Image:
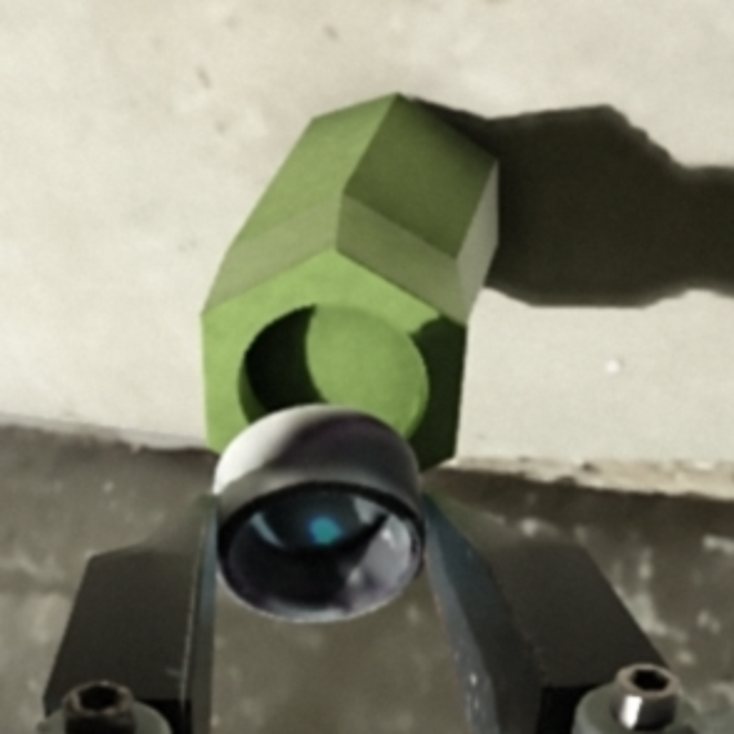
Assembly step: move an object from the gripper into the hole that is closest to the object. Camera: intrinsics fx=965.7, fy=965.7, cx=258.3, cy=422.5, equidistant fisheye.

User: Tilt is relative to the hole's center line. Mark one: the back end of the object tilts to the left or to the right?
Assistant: right

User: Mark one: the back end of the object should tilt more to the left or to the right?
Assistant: left

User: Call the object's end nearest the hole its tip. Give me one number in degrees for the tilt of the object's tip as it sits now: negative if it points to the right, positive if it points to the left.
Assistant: +8°

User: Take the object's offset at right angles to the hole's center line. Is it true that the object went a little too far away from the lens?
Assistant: Yes

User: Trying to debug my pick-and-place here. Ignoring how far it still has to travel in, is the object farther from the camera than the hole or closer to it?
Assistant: Farther

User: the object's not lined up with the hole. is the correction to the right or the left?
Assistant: to the right

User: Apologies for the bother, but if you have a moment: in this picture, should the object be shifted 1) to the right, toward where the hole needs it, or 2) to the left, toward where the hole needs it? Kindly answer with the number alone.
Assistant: 1

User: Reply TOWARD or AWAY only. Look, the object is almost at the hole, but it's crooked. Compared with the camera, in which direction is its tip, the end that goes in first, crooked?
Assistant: TOWARD

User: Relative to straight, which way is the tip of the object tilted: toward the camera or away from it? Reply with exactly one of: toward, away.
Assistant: toward
